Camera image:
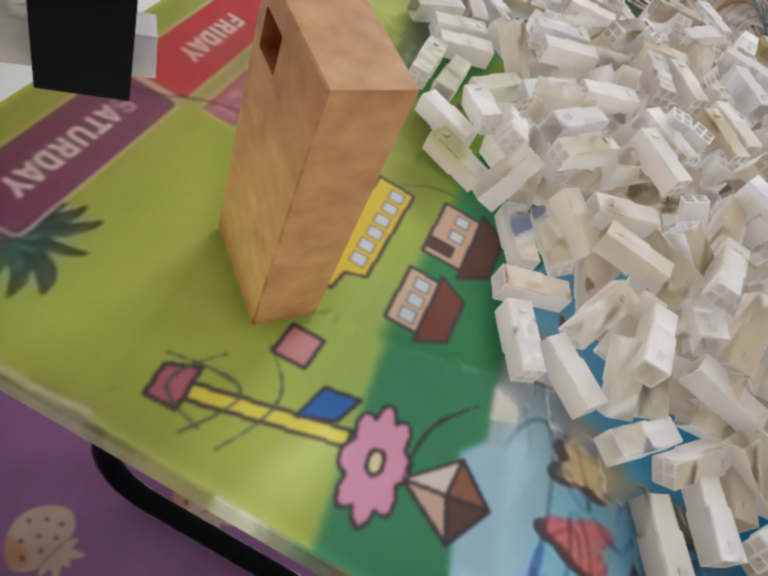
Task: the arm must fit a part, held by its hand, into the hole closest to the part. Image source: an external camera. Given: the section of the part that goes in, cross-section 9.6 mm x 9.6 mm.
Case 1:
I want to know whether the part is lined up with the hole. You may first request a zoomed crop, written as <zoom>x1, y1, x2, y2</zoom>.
<zoom>0, 0, 470, 470</zoom>
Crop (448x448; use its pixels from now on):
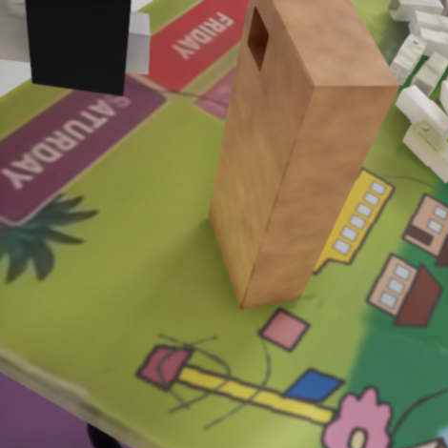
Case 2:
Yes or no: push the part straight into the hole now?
No. Tilt the part's back end 7 degrees toward the bottom of the picture and 8 degrees toward the viewer, pivoting on its leading end. Twist it 6 degrees clockwise, as seen from its back end. Shift the part 1.7 mm toward the top of the picture and 2.7 mm away from the viewer. Then guide it straight in.
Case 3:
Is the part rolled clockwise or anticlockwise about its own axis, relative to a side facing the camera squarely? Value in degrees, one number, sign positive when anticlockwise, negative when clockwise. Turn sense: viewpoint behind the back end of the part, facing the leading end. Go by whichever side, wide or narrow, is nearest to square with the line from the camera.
-31
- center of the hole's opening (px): (257, 39)
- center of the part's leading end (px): (148, 44)
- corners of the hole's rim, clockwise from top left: (254, 4), (269, 34), (260, 73), (247, 43)
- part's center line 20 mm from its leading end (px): (35, 28)
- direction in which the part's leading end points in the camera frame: [0.92, 0.00, 0.39]
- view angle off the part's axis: 87 degrees
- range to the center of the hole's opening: 14.4 cm
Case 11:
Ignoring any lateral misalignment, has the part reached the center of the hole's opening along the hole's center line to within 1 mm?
no
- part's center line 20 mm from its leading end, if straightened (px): (36, 41)
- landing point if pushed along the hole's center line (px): (262, 47)
